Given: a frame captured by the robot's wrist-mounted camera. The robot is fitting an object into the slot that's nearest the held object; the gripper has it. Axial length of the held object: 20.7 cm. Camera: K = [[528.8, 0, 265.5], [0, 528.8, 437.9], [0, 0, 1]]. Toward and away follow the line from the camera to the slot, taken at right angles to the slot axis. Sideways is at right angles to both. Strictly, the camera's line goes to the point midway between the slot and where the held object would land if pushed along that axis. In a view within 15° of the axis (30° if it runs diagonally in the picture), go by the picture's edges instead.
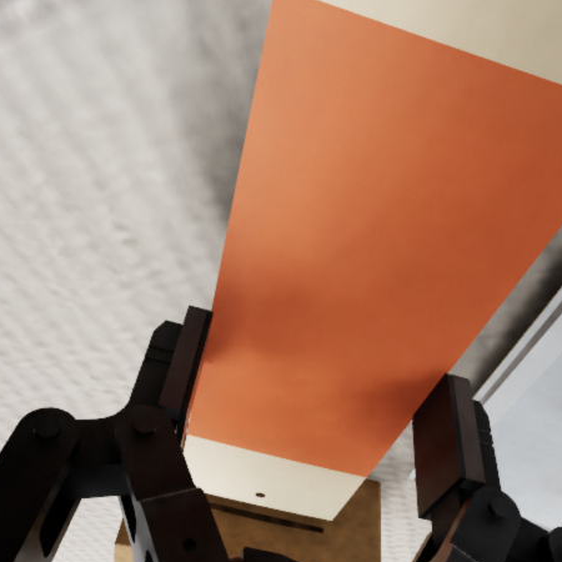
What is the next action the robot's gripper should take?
Shift the object 3 mm farther from the camera. Then push it straight in.
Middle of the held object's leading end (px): (255, 503)
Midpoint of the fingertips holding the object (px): (321, 365)
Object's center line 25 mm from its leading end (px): (269, 474)
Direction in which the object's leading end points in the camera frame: [-0.23, 0.55, 0.80]
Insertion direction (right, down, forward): [-0.24, 0.55, 0.80]
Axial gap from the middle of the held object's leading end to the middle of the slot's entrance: 16 mm
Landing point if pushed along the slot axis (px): (247, 520)
